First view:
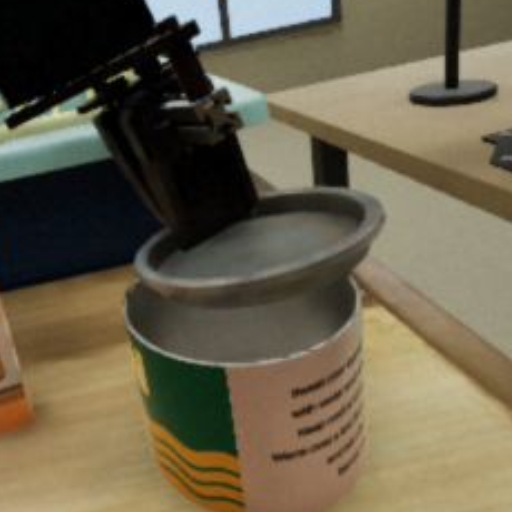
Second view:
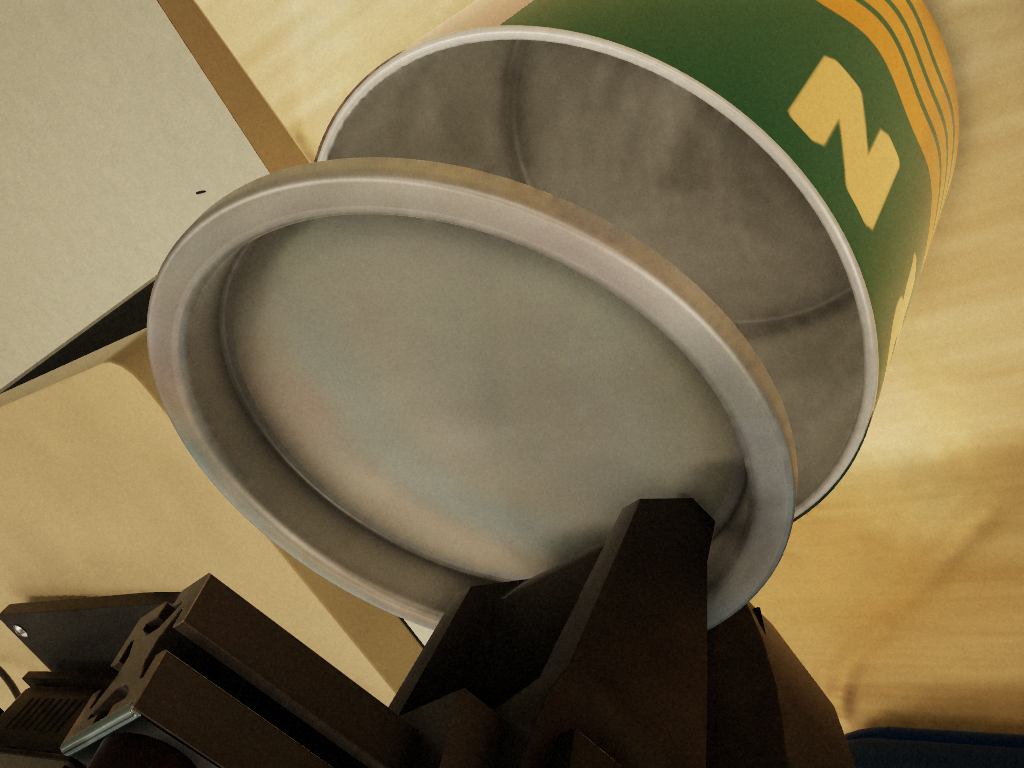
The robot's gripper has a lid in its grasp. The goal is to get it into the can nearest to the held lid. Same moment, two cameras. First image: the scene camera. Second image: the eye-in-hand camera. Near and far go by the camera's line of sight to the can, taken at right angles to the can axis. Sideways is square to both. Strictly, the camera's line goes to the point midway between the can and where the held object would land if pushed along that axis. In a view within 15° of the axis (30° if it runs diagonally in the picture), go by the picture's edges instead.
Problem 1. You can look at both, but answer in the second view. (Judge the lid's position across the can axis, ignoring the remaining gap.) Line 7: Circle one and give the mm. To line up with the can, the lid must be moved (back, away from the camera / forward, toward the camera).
Forward, toward the camera, 8.1 mm
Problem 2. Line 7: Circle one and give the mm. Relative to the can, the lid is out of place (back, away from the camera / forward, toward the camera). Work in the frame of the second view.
Back, away from the camera, 8.1 mm
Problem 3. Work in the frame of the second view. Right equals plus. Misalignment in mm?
-2.1 mm
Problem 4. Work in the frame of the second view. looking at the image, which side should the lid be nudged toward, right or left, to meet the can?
right
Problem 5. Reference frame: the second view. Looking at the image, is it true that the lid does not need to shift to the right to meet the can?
No
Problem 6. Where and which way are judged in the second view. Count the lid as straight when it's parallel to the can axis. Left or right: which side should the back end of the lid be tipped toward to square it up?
Left
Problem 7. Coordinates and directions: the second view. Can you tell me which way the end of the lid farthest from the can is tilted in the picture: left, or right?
Right
